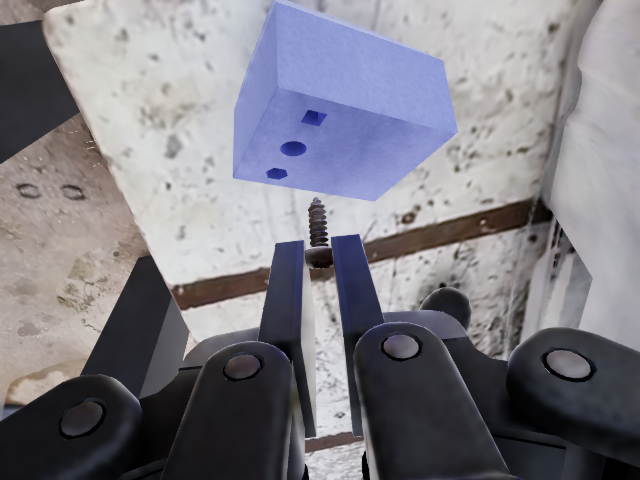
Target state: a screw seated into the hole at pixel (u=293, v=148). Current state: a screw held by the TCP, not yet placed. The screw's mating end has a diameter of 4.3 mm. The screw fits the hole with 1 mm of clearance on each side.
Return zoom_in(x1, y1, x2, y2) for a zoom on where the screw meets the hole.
zoom_in(170, 70, 390, 290)
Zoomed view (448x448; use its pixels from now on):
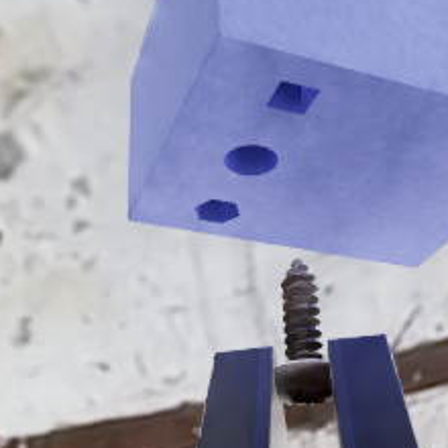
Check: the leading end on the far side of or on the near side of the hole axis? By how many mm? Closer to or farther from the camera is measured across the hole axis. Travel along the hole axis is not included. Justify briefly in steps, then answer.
Leading end at (296, 261), hole at (251, 160)
Gap along the axis ≈ 12.9 mm
Pushed straight in, it lands at (291, 166)
Its miss has a component of 7.7 px to the far side
Scale that way ≈ 4.69 px/mm
Offset = 7.7 / 4.69 = 1.6 mm
So: Far side, 1.6 mm
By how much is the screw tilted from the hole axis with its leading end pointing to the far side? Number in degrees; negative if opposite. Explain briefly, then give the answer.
If it were straight, the screw would be seen about 63° from end-on
It's seen about 62° from end-on
Its tail end leans 63 - 62 = 1° to the near side, so its leading end points to the far side
So: 1
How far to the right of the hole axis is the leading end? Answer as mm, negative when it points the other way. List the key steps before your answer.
Leading end at (296, 261), hole at (251, 160)
Gap along the axis ≈ 12.9 mm
Pushed straight in, it lands at (291, 166)
Its miss has a component of 39.9 px right
Scale that way ≈ 8.27 px/mm
Offset = 39.9 / 8.27 = 4.8 mm
So: 4.8
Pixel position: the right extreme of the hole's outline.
(278, 159)
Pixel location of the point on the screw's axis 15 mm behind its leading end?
(304, 382)
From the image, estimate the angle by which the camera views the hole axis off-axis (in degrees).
56°
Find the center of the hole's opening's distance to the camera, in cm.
10.5 cm
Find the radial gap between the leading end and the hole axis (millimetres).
5.1 mm
